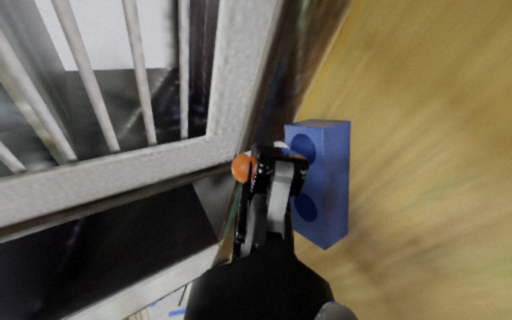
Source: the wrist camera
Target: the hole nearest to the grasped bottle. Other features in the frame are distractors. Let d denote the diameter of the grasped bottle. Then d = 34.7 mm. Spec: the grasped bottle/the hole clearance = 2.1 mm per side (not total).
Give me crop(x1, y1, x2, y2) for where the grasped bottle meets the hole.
crop(200, 60, 360, 220)
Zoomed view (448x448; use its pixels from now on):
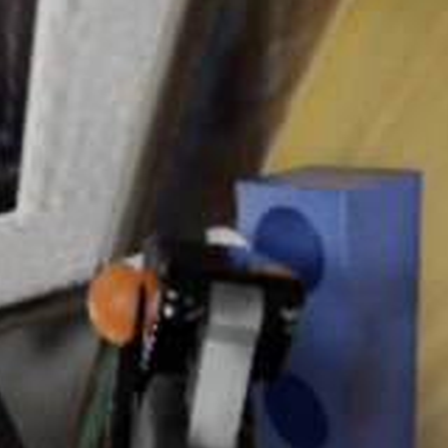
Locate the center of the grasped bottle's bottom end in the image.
(228, 271)
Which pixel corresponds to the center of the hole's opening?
(286, 253)
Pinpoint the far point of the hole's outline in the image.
(257, 263)
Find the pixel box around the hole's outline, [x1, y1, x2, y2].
[254, 205, 324, 299]
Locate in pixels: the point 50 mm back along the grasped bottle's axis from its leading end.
(120, 305)
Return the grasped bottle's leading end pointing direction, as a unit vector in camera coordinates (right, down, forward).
[0.80, -0.24, 0.55]
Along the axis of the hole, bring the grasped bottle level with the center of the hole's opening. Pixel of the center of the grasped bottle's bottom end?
(280, 254)
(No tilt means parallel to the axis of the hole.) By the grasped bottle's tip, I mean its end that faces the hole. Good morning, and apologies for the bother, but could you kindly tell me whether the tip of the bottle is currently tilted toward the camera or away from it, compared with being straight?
Away
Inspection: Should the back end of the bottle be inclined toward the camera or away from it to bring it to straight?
The back end should be inclined 3° away from the camera.
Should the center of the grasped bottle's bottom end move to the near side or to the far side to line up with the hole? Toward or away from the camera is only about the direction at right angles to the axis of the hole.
Near side
